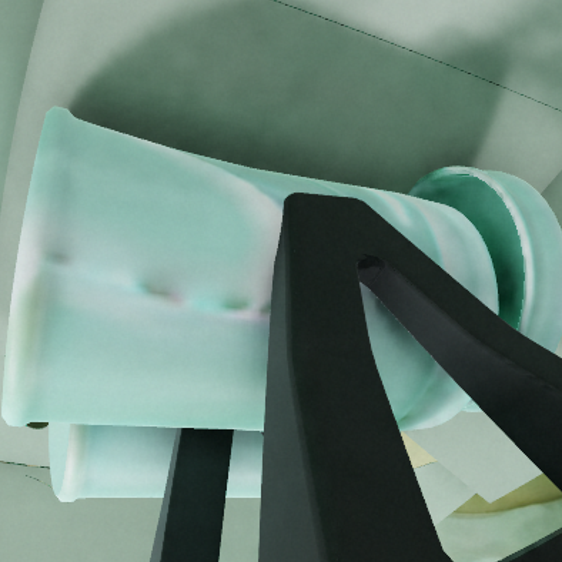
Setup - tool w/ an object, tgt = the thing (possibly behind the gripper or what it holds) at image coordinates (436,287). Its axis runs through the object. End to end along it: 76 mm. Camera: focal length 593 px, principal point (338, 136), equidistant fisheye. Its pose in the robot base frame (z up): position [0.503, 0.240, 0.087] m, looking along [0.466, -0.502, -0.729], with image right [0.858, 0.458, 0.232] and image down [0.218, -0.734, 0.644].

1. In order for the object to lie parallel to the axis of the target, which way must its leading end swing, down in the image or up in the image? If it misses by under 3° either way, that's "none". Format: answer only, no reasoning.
none
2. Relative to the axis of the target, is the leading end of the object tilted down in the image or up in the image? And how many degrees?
0°
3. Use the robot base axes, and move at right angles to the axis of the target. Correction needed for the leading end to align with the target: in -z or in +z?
-z
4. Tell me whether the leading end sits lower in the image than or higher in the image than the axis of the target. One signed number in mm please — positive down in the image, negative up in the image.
6.0
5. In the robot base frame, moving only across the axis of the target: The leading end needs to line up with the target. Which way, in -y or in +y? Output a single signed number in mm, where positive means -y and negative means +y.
-5.7
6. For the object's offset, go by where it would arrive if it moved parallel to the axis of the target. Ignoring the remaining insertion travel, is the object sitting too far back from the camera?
Yes.
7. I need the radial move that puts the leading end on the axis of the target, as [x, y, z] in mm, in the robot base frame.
[0.0, 5.7, -3.2]
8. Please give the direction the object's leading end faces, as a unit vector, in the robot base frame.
[1.00, 0.00, 0.01]
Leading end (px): (416, 315)
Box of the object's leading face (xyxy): [355, 202, 498, 428]
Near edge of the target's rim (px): (524, 290)
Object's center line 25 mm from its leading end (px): (307, 306)
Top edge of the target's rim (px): (445, 172)
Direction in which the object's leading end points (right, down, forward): [0.86, 0.22, 0.46]
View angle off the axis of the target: 50°
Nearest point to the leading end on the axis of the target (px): (426, 286)
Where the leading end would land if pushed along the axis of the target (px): (426, 315)
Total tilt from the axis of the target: 0°
